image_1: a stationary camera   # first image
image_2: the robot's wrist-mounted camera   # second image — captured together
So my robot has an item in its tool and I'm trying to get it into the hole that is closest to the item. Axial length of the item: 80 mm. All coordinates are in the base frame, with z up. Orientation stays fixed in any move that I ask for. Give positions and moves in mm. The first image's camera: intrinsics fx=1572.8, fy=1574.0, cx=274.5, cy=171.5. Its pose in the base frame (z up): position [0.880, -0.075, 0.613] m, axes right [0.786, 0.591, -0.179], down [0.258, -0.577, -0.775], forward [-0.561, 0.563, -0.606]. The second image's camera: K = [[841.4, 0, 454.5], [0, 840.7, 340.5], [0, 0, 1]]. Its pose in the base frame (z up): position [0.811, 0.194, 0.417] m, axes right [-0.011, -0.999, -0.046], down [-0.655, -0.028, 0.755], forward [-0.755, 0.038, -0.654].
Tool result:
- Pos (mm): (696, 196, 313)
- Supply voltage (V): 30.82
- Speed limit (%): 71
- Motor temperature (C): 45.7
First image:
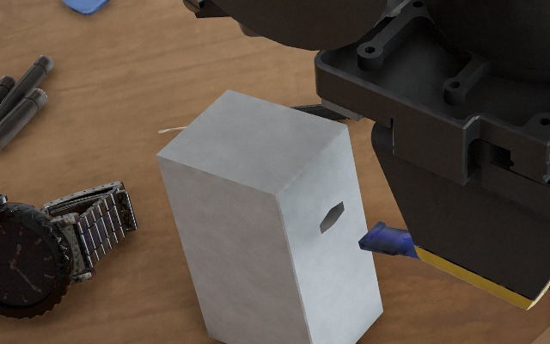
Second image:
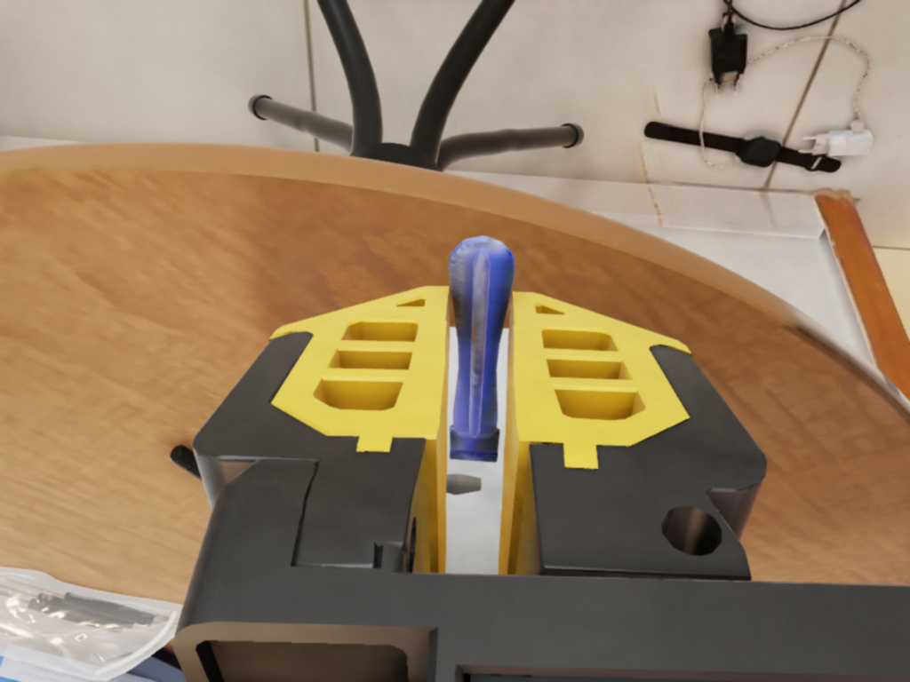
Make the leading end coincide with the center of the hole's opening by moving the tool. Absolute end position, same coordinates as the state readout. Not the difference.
(678, 200, 310)
